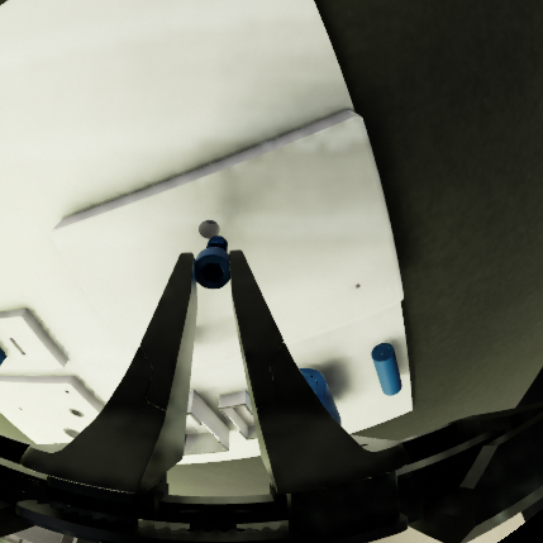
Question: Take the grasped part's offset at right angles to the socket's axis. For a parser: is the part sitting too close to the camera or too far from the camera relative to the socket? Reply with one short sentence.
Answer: It is too far from the camera.

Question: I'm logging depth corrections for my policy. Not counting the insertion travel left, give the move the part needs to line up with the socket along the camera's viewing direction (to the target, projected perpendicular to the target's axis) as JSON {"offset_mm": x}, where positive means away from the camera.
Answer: {"offset_mm": -1.1}

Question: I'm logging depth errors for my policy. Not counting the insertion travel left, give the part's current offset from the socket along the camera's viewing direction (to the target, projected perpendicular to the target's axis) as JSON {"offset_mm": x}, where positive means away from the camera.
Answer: {"offset_mm": 1.1}

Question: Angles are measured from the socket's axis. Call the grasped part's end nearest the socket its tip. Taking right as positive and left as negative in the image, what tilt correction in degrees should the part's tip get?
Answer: -2°

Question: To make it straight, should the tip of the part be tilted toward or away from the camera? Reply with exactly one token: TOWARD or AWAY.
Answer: TOWARD

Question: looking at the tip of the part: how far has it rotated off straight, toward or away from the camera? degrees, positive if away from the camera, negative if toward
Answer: +12°

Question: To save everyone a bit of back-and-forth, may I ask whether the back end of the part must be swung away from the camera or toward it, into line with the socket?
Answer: Away

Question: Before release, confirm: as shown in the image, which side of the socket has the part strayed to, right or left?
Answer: Right

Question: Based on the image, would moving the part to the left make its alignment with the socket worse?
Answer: No
